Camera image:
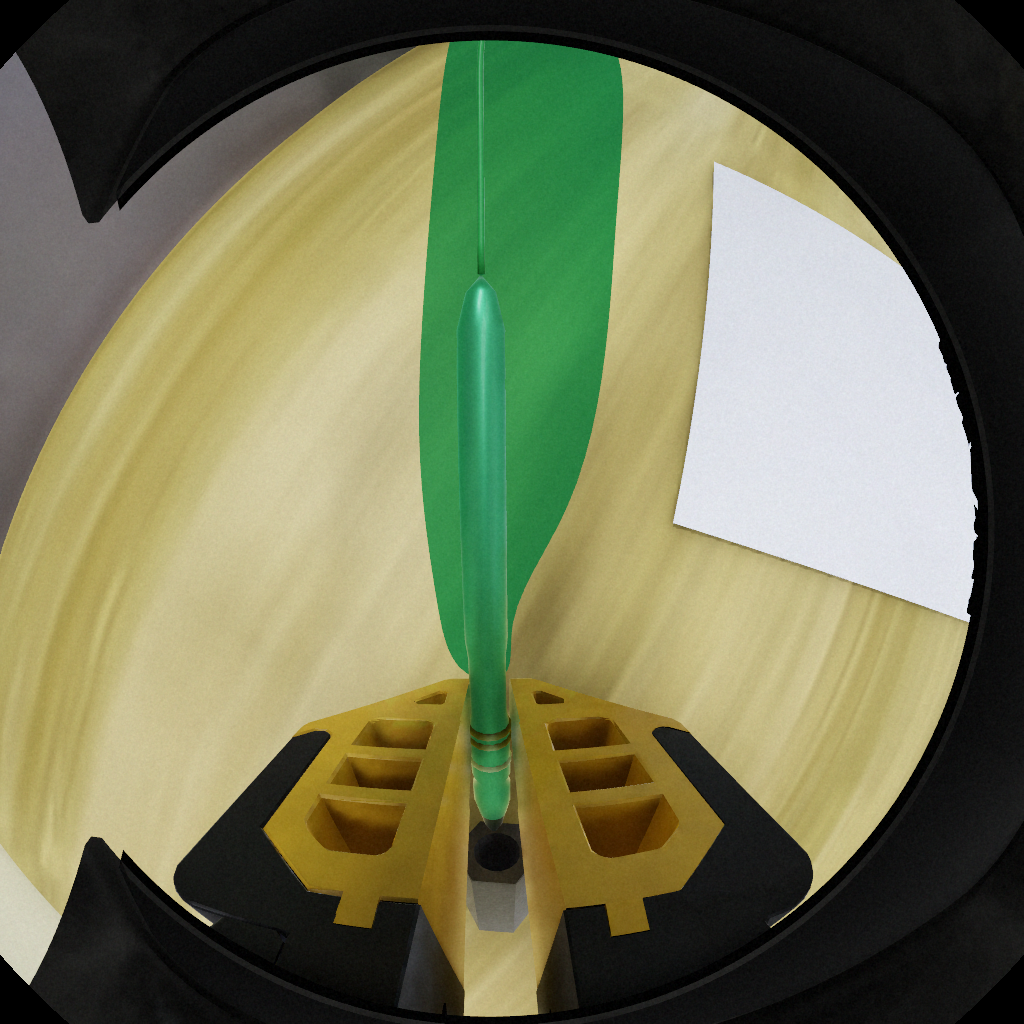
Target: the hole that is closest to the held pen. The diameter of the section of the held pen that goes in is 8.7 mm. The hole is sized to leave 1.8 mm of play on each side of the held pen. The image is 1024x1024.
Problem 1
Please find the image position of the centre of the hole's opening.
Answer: (496, 851)

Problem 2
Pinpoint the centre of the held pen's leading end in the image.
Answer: (493, 829)

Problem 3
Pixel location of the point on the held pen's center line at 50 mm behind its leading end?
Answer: (487, 688)

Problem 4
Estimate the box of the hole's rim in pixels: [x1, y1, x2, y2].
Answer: [473, 833, 519, 871]

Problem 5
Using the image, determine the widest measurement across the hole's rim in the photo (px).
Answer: 47 px

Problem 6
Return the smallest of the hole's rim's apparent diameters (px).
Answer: 38 px

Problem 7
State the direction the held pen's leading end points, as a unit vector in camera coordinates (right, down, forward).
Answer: [0.00, 0.96, 0.29]

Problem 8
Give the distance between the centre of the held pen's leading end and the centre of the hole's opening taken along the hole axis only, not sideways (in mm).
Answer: 6.3 mm

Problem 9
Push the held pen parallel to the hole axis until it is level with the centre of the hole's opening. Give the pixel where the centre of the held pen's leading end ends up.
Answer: (494, 839)

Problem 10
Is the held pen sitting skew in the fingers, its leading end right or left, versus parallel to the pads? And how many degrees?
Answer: 0 degrees

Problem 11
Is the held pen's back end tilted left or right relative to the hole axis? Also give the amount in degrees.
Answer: 0 degrees

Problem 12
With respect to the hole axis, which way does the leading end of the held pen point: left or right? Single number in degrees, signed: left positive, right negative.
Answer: 0

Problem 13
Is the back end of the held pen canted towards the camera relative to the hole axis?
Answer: no

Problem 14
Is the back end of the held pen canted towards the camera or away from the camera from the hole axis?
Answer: away

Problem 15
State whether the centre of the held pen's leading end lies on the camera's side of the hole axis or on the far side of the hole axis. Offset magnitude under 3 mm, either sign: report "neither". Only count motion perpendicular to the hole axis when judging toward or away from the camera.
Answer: far side
